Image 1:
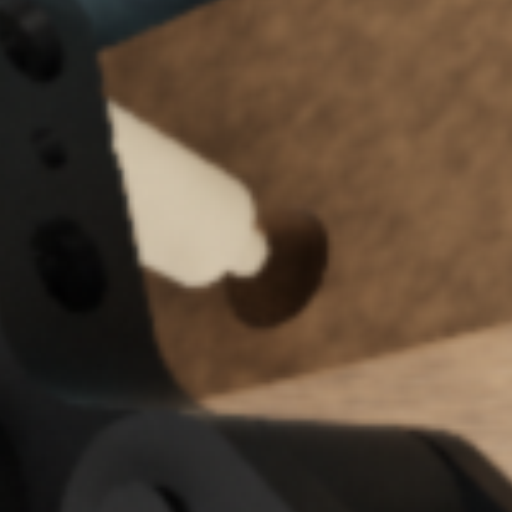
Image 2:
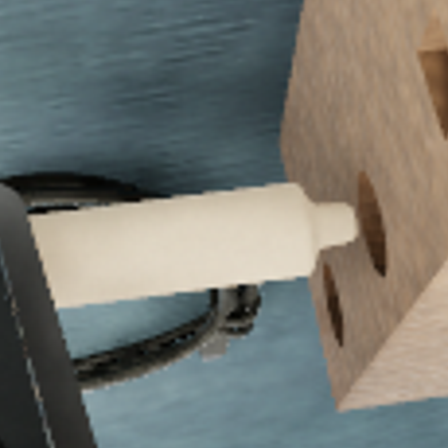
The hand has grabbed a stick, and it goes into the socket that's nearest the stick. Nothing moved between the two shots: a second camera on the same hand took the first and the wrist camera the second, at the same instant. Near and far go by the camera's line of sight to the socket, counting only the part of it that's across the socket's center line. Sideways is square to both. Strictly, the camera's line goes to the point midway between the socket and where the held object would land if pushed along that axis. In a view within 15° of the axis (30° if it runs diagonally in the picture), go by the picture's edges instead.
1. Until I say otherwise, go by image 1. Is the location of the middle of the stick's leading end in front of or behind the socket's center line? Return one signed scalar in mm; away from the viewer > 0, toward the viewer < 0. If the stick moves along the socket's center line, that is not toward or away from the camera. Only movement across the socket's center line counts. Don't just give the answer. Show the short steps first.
Image 1: leading end at (253, 256), socket at (276, 267)
Image 2: leading end at (354, 221), socket at (371, 222)
Let g be the gap along the axis, d the offset away from image 1's camera, and s the offset downward in image 1
s ≈ 0.2 mm
In image 1 it looks 2.4 mm out along the axis: 0.71 g + 0.7 d = 2.4
In image 2 it looks 2.1 mm out along the axis: 0.98 g + 0.19 d + 0.07 s = 2.1
Solving: g = 1.8 mm, d = 1.6 mm
Answer: 1.6

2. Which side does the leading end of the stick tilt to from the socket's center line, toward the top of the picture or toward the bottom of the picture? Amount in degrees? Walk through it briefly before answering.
Leading end at (253, 256)
10 mm back along its center line: (185, 218)
If it were straight, that would be at (184, 219)
The difference has a component of 1.5 px toward the top of the picture
At about 10.85 px/mm, that's 1.5 / 10.85 = 0.1 mm
Its back end leans asin(0.1 / 10) = 1° that way, so its leading end points toward the bottom of the picture
Answer: 1 deg down

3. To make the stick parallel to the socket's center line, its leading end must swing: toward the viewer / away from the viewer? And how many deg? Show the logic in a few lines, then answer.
If it were straight, the stick would be seen about 46° from end-on
It's seen about 46° from end-on
Its back end leans 46 - 46 = 0°
Answer: 0 deg
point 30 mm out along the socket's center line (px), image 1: (52, 144)
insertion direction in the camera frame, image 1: [0.71, 0.49, 0.51]
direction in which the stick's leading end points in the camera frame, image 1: [0.70, 0.50, 0.51]
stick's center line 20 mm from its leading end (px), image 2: (195, 241)
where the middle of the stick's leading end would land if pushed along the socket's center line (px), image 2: (368, 219)
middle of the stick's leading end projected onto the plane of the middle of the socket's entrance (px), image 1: (264, 263)
